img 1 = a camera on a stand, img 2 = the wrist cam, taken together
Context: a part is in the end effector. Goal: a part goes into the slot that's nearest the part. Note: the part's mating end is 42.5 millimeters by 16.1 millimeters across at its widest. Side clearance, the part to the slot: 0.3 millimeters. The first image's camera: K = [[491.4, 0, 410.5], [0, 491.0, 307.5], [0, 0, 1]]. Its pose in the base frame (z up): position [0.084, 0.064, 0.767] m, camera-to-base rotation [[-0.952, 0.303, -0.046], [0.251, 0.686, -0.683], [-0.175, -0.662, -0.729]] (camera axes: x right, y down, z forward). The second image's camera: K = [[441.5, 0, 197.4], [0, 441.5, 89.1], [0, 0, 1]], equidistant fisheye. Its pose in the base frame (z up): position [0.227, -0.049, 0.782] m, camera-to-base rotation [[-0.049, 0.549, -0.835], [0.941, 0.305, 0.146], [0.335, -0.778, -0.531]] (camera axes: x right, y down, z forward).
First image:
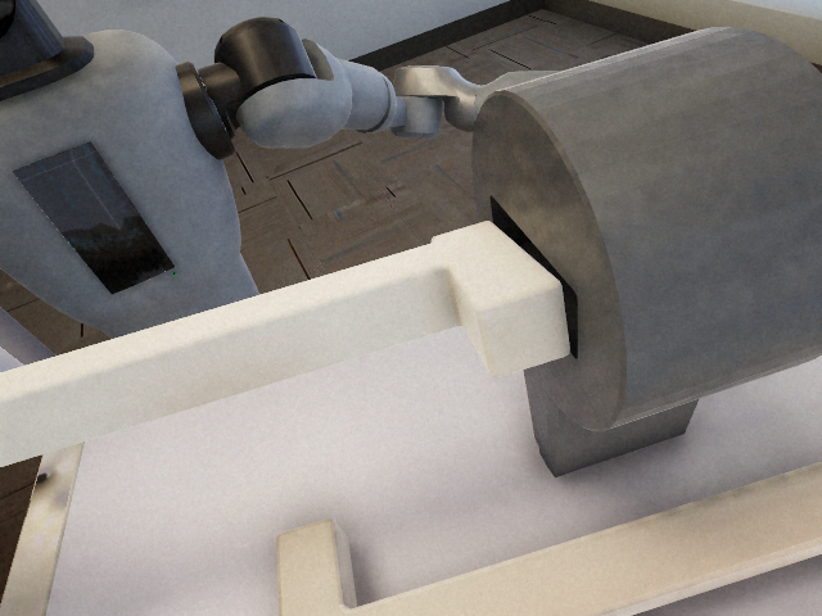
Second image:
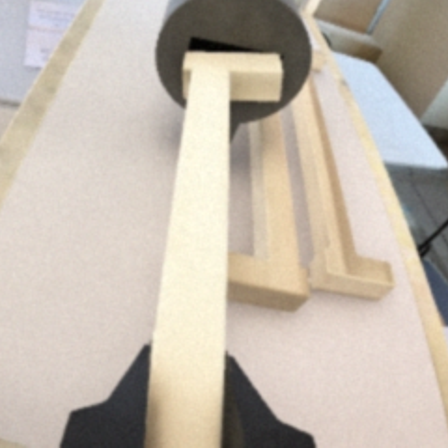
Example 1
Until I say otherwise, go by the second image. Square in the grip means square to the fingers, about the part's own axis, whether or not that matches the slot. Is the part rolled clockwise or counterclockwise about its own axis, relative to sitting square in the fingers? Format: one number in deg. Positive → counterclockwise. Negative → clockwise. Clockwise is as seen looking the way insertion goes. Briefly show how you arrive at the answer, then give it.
Across its leading end, its midline runs from (185, 66) to (278, 68)
Square in the fingers, that would run from (186, 59) to (277, 74)
So it's rolled about 10° counterclockwise
So: +10
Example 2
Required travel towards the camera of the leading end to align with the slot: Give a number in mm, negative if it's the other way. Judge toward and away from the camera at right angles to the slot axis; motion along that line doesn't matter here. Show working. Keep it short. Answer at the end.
The second image: leading end at (232, 67), slot at (233, 61)
The first image: leading end at (525, 277), slot at (528, 268)
Let g be the gap along the axis, d the offset away from the second image's camera, and s the offset to the right in the second image
s ≈ -0.9 mm
In the second image it looks 2.4 mm out along the axis: 0.5 g + 0.87 d = 2.4
In the first image it looks 1.2 mm out along the axis: 0.96 g + 0.11 d - 0.27 s = 1.2
Solving: g = 0.7 mm, d = 2.3 mm
So: +2.3
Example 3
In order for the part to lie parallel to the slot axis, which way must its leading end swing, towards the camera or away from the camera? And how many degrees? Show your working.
If it were straight, the part would be seen about 30° from end-on
It's seen about 30° from end-on
Its back end leans 30 - 30 = 0°
So: 0°
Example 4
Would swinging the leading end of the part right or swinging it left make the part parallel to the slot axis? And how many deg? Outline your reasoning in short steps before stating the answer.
Leading end at (232, 67)
50 mm back along its center line: (231, 136)
If it were straight, that would be at (234, 136)
The difference has a component of 2.5 px left
At about 2.76 px/mm, that's 2.5 / 2.76 = 0.9 mm
Its back end leans asin(0.9 / 50) = 1° that way, so its leading end points right
So: left, 1°
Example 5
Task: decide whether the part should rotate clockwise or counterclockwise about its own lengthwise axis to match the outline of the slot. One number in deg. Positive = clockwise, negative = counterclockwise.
+12
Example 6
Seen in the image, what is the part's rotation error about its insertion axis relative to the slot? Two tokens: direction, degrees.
anticlockwise 12
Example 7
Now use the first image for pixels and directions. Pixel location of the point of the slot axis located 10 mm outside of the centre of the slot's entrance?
(484, 282)
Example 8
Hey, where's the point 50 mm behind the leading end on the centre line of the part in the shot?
(305, 345)
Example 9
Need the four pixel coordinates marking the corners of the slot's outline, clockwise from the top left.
(489, 192), (577, 294), (577, 361), (496, 250)
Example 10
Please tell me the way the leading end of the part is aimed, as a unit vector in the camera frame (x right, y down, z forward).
[0.96, -0.29, 0.03]
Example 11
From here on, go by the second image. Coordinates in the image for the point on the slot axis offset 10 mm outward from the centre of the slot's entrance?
(234, 73)
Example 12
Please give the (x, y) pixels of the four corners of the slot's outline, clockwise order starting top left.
(190, 36), (284, 55), (273, 86), (184, 68)
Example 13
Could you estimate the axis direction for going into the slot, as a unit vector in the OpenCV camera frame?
[0.05, -0.55, 0.83]
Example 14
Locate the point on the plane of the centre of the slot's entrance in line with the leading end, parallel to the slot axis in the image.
(232, 66)
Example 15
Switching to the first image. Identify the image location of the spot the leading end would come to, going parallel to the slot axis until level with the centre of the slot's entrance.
(528, 276)
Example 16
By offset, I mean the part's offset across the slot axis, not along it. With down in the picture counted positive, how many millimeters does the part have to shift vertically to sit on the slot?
-1.8 mm
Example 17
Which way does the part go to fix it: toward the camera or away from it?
Toward the camera, 1.8 mm.
